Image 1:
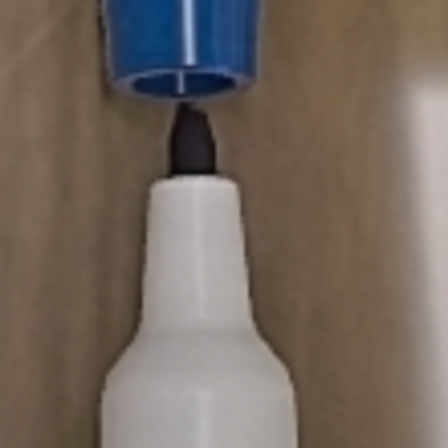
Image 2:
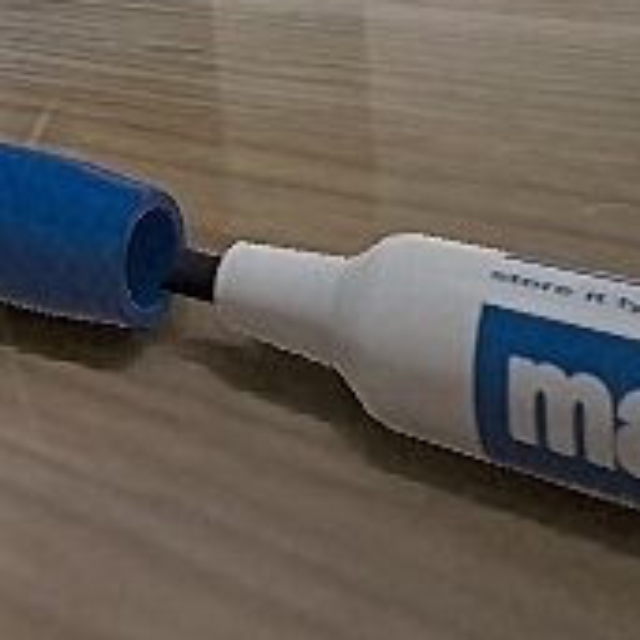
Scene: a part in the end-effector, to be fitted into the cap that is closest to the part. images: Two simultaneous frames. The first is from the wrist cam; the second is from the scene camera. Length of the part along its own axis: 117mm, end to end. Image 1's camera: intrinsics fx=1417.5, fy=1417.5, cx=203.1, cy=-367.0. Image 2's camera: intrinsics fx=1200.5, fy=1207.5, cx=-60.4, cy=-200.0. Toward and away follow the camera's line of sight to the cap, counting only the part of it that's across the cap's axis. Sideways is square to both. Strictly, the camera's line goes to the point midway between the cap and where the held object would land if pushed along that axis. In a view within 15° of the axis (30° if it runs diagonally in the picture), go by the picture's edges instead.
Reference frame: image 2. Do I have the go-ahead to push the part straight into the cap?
Yes. It's lined up and straight, so guide it straight in.
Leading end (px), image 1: [186, 96]
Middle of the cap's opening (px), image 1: [183, 85]
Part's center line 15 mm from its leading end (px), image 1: [189, 253]
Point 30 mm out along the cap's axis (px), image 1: [189, 419]
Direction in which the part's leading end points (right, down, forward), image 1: [-0.02, -0.87, 0.50]
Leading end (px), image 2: [161, 273]
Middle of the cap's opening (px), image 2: [152, 258]
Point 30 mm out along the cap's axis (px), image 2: [423, 328]
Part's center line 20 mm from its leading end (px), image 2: [333, 320]
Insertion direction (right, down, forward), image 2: [-0.75, 0.03, 0.66]
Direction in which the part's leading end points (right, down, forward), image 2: [-0.75, 0.02, 0.66]
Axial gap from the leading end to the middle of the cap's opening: 0.8 mm
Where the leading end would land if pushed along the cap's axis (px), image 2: [155, 272]
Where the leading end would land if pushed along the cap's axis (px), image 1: [186, 88]
